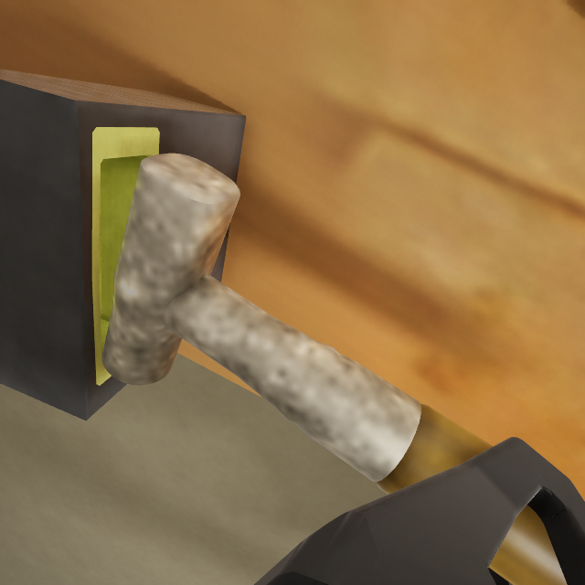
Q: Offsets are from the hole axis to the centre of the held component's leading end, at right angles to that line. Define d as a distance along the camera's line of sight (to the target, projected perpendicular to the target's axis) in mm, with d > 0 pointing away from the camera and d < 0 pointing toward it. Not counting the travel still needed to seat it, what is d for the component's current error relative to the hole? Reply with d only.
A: -13.8

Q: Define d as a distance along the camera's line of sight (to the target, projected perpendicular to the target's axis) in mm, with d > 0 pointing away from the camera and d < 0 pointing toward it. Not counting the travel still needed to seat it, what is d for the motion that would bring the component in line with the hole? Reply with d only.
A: 13.8

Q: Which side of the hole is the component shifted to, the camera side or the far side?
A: The camera side, 13.8 mm.

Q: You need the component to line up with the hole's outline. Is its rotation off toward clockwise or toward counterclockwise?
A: It's off toward counterclockwise.

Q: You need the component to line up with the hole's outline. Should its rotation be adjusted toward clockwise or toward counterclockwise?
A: It should be adjusted toward clockwise.

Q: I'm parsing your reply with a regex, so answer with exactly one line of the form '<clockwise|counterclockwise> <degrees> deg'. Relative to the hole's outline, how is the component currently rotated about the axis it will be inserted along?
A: counterclockwise 3 deg

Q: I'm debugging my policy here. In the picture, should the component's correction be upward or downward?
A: Downward

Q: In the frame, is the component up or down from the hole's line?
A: It's up from the line in the frame.

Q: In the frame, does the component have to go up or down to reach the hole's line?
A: It has to go down in the frame.

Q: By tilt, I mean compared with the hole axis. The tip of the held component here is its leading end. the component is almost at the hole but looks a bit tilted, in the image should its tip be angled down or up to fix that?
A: its tip should be angled down.

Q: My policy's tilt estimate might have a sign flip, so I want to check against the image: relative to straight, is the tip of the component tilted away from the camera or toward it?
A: The tip is tilted toward the camera.
